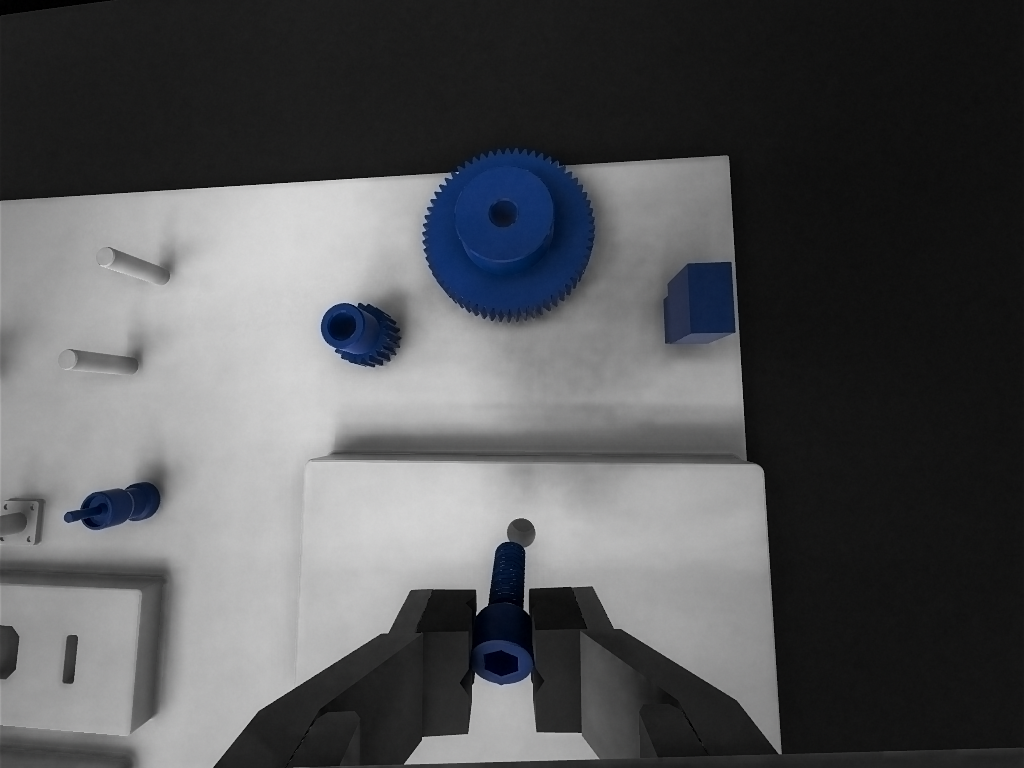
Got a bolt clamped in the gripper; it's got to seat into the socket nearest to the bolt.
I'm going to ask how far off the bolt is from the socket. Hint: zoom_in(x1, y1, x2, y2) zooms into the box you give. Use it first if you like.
zoom_in(410, 440, 630, 660)
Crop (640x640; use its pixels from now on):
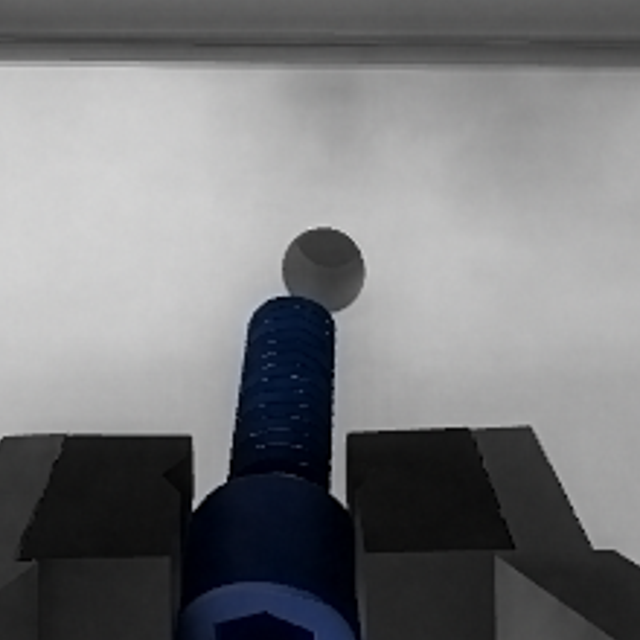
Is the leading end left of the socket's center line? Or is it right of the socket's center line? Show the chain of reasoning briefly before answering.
Leading end at [292, 325], socket at [323, 270]
Gap along the axis ≈ 16.0 mm
Pushed straight in, it lands at [305, 266]
Its miss has a component of 19.3 px left
Scale that way ≈ 9.1 px/mm
Offset = 19.3 / 9.1 = 2.1 mm
Answer: Left
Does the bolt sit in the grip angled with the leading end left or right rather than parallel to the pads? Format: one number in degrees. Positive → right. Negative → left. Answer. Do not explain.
5
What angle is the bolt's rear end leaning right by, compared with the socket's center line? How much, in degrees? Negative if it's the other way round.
5
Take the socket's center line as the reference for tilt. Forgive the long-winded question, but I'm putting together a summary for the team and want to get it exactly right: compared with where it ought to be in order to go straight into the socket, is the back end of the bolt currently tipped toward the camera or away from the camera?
Away
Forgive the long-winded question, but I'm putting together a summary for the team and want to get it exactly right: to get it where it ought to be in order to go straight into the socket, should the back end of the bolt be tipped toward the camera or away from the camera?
Toward
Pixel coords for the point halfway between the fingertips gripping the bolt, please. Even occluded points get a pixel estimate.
[270, 512]
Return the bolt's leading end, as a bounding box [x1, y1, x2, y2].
[248, 290, 336, 360]
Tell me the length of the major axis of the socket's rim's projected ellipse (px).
85 px
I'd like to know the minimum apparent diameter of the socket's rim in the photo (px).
80 px
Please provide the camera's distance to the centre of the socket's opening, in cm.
11.9 cm
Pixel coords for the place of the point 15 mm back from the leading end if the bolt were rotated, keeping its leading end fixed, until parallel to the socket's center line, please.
[275, 403]
